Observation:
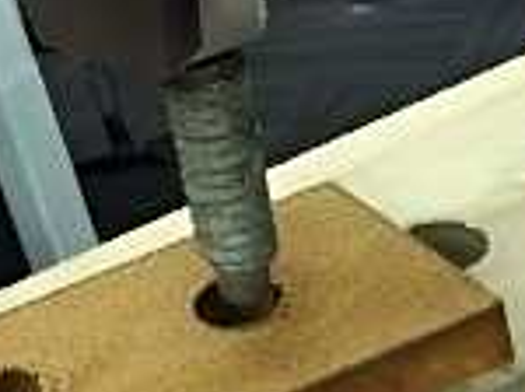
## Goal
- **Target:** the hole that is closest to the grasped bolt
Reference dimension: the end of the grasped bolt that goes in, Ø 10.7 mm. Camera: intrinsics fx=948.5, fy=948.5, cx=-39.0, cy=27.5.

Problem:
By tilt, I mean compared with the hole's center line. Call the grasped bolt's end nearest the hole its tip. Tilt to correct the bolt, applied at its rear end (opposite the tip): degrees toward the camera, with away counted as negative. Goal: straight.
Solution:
-5°
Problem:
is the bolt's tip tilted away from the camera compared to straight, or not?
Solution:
yes
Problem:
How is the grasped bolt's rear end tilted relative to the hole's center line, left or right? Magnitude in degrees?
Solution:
right, 5°
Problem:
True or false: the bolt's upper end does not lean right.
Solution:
false
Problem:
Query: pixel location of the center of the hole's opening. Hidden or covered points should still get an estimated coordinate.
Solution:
(236, 299)
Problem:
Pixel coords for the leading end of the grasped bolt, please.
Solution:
(246, 290)
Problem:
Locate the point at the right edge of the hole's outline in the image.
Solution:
(279, 289)
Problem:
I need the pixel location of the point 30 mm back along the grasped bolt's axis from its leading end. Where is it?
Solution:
(209, 106)
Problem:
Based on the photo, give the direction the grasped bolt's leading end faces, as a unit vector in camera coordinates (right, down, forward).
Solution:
[0.27, 0.90, 0.35]
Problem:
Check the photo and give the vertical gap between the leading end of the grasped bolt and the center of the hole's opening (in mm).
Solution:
1.5 mm
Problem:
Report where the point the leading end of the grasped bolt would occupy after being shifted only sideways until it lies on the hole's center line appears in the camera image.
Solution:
(233, 290)
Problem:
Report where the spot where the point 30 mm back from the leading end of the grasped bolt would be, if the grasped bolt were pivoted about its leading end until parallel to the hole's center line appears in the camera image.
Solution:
(188, 102)
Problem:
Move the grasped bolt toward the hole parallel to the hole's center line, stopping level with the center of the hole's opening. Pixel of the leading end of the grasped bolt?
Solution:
(249, 299)
